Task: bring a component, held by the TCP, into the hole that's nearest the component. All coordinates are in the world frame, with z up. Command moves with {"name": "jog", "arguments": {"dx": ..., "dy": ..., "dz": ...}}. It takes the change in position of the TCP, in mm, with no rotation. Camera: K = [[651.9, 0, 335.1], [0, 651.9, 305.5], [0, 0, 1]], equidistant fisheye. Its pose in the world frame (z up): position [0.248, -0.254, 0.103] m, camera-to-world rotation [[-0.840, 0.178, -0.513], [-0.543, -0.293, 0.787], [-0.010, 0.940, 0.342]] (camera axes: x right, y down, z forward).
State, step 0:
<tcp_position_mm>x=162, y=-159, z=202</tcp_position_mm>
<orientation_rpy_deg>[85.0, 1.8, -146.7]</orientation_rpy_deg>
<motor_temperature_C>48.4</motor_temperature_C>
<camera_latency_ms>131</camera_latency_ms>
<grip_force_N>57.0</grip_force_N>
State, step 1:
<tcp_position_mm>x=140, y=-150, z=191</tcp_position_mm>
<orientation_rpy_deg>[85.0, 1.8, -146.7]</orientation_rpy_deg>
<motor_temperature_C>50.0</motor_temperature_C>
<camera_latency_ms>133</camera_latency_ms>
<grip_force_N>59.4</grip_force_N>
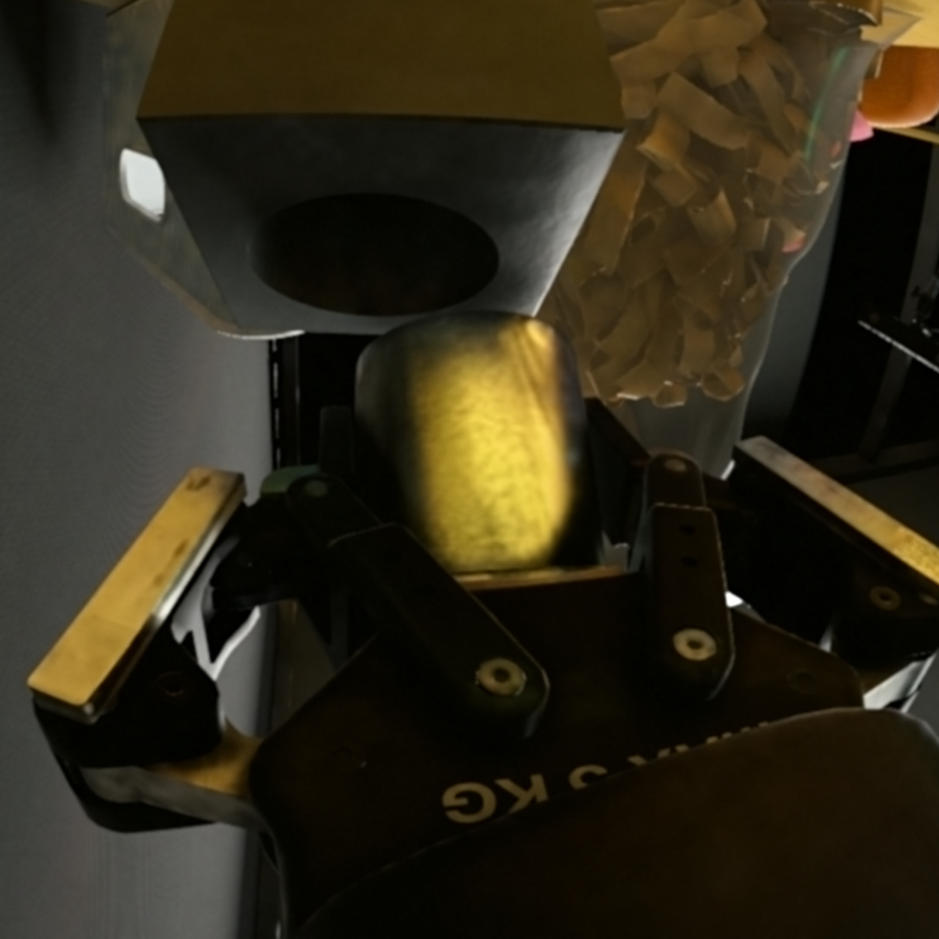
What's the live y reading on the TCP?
-150

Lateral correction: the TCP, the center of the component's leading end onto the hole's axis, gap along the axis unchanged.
{"name": "jog", "arguments": {"dx": 30, "dy": 2, "dz": -16}}

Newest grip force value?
59.4 N

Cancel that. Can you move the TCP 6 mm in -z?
{"name": "jog", "arguments": {"dx": 0, "dy": 0, "dz": -6}}
